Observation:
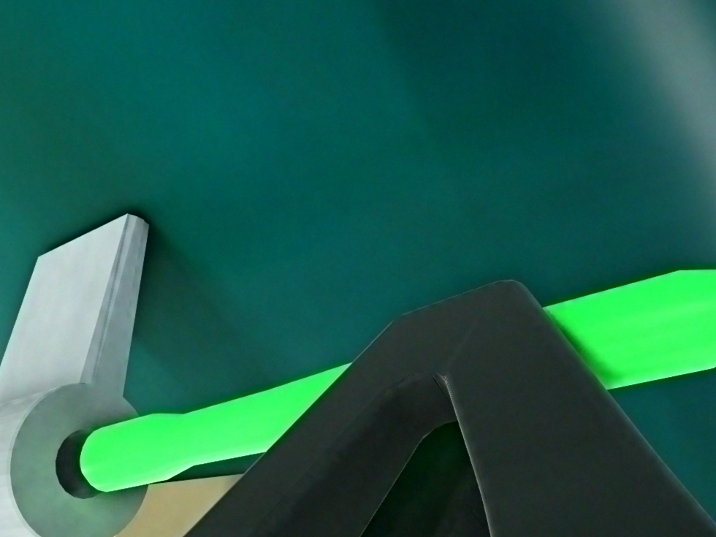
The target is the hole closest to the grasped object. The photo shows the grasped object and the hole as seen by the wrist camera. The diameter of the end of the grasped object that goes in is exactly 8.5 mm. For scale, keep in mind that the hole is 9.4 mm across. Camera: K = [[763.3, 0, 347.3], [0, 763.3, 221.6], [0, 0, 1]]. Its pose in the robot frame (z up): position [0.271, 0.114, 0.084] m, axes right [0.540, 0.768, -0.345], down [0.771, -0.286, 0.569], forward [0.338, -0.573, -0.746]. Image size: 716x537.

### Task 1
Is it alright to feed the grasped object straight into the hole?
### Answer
Not yet. Swing the grasped object's tail end 4° nearer to the camera, pivoting on its leading end. Then slide it straight in.

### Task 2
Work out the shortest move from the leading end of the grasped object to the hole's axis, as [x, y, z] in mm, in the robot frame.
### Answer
[-0.3, 0.0, 0.3]

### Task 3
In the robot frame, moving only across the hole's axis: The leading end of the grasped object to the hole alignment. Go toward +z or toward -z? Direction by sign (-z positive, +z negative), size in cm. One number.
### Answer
-0.03

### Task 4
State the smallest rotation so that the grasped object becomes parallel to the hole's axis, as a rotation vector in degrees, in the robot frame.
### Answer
[4, 0, 1]
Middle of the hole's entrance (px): (86, 463)
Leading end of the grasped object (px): (95, 461)
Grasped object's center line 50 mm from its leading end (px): (394, 391)
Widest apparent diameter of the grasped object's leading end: 52 px
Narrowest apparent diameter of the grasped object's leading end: 42 px
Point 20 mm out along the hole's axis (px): (177, 446)
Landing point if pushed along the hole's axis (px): (89, 462)
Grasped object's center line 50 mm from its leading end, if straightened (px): (378, 409)
